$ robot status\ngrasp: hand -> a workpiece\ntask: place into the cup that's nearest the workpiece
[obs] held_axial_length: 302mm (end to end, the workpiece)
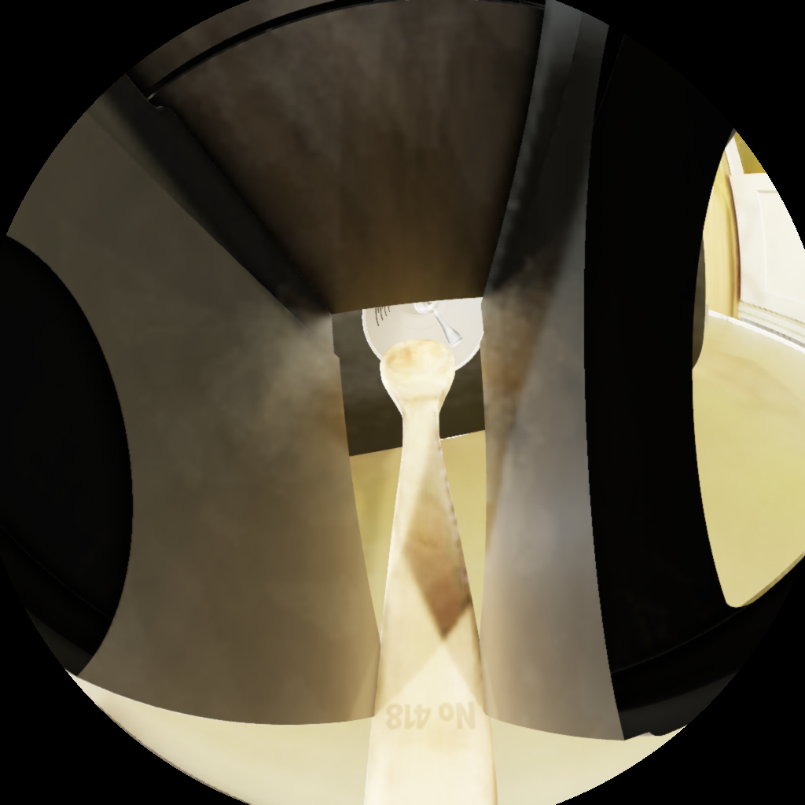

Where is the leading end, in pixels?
[415, 342]
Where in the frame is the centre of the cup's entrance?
[426, 319]
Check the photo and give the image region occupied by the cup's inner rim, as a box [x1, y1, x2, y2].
[365, 258, 485, 375]
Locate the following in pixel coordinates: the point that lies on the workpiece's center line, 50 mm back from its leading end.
[416, 366]
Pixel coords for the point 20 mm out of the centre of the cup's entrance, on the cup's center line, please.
[428, 323]
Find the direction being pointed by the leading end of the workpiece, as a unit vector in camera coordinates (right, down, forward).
[0.02, -0.46, 0.89]
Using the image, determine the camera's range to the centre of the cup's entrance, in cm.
22.9 cm
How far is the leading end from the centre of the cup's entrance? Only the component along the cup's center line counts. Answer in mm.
Unclear when looking along the axis: roughly 2 to 25 mm. A look from the side would help.
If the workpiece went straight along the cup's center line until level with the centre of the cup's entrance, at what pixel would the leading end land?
[414, 340]
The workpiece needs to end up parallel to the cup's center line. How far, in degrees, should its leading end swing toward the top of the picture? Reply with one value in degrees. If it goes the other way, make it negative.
-2
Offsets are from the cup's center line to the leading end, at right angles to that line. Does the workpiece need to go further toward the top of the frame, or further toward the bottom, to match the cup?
Further toward the top
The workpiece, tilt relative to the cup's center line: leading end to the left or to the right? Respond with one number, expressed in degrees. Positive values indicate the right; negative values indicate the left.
1
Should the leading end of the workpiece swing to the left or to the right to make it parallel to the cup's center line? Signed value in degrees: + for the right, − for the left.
-1
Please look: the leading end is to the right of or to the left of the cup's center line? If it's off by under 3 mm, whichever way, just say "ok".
left
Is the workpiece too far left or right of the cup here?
left
